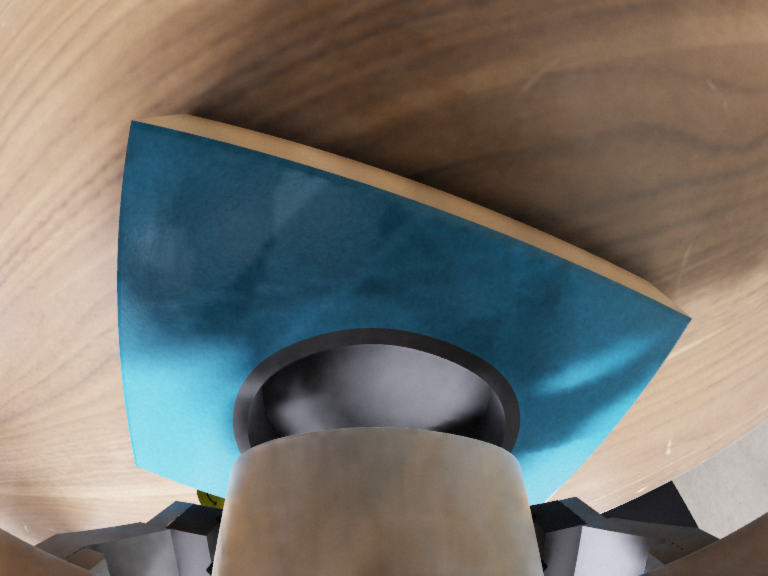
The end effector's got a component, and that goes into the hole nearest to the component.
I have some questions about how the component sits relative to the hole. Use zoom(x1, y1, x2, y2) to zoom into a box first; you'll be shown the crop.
zoom(170, 126, 620, 576)
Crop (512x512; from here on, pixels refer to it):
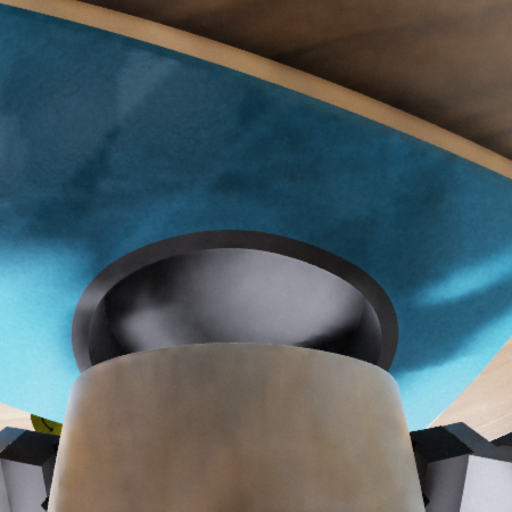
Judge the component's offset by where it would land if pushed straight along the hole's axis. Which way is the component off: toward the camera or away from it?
Toward the camera, 1 mm.
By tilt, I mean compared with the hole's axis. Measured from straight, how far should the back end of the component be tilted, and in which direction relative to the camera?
11°, toward the camera
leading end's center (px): (234, 423)
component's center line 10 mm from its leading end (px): (235, 469)
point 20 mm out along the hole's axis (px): (234, 441)
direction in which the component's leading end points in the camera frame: [-0.03, -0.61, 0.79]
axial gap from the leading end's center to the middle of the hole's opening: 16 mm
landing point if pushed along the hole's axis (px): (233, 365)
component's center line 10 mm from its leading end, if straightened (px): (234, 465)
